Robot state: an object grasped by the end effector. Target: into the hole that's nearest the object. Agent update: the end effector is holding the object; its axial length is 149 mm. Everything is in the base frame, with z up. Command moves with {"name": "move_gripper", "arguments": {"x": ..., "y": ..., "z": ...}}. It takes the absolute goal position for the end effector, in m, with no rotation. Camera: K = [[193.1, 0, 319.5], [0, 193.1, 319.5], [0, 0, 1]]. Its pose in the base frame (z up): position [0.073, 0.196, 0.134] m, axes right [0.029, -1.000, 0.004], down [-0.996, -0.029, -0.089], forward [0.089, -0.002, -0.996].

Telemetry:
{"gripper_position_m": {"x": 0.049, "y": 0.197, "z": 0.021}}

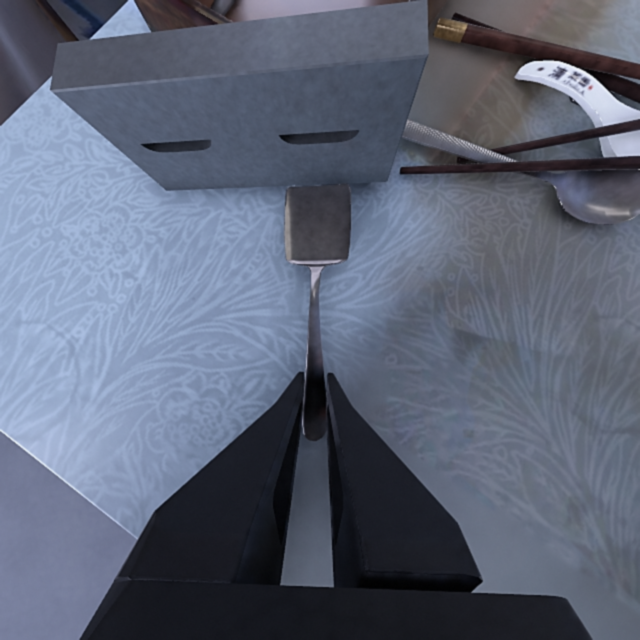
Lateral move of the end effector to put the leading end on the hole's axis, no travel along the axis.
{"name": "move_gripper", "arguments": {"x": 0.049, "y": 0.197, "z": 0.037}}
